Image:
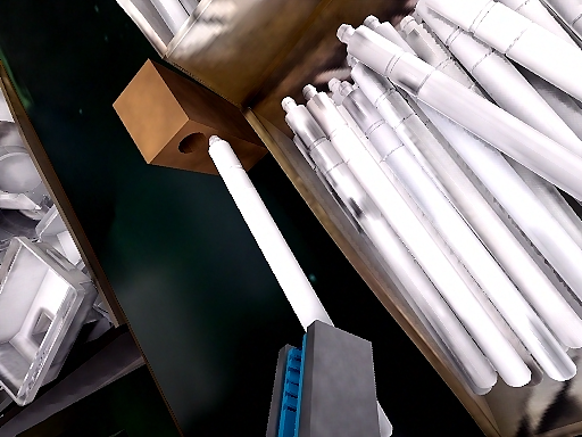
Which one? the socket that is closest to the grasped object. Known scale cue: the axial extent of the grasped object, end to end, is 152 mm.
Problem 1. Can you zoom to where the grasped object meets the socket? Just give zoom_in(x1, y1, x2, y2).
zoom_in(150, 70, 280, 200)
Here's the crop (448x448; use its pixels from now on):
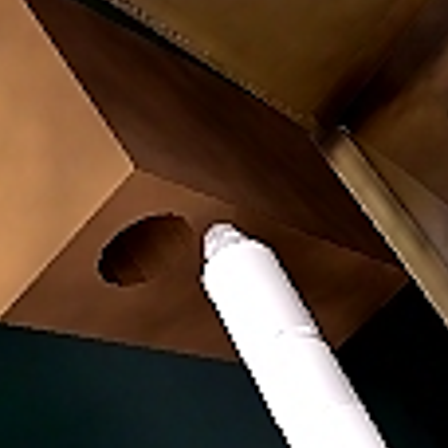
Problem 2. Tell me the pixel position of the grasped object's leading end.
(220, 237)
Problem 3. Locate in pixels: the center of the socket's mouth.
(146, 250)
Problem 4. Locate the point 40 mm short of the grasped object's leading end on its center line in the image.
(321, 417)
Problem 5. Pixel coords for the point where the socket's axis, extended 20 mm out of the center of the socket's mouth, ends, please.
(213, 352)
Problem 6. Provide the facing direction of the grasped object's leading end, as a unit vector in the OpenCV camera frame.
[-0.46, -0.74, 0.48]
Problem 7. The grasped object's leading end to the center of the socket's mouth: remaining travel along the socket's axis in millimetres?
1.8 mm
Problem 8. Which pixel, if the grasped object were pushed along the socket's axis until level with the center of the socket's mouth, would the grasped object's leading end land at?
(215, 229)
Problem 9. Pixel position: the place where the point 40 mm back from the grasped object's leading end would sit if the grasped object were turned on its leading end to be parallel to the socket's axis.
(356, 438)
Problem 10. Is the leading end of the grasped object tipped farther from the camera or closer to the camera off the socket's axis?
farther
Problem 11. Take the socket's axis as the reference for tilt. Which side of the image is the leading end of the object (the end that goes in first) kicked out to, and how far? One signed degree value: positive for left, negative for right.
-4°
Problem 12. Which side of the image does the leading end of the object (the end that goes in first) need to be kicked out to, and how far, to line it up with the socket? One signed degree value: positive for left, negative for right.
4°
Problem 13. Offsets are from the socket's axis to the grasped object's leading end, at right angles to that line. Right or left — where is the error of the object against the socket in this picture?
Right
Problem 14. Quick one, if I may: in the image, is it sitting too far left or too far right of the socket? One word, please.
right
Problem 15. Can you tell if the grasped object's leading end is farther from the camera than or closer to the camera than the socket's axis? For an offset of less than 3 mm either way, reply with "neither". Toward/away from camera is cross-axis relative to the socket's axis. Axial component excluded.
farther
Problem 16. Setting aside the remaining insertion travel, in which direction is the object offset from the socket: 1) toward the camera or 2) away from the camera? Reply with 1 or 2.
2
